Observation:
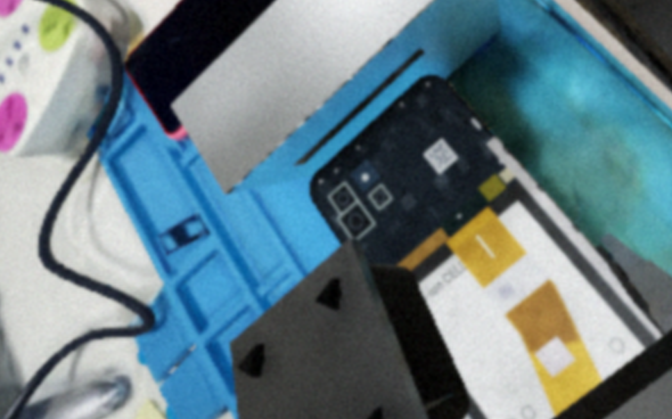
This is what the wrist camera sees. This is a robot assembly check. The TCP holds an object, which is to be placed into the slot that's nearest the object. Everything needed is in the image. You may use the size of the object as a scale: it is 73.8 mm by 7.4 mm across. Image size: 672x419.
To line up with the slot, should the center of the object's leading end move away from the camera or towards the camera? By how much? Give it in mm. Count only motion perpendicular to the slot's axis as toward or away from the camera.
Unclear from this view: probably between 5 mm towards and 8 mm away. I'd look again from closer, or from another side.
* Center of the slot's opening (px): (359, 108)
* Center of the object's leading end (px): (368, 127)
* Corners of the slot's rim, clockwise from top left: (292, 165), (420, 47), (425, 52), (304, 164)
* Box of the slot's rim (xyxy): [292, 47, 425, 165]
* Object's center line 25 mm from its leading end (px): (405, 175)
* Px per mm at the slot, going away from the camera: 0.7
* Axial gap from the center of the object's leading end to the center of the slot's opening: 10 mm
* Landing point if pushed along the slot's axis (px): (353, 108)
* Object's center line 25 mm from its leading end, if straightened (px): (406, 175)
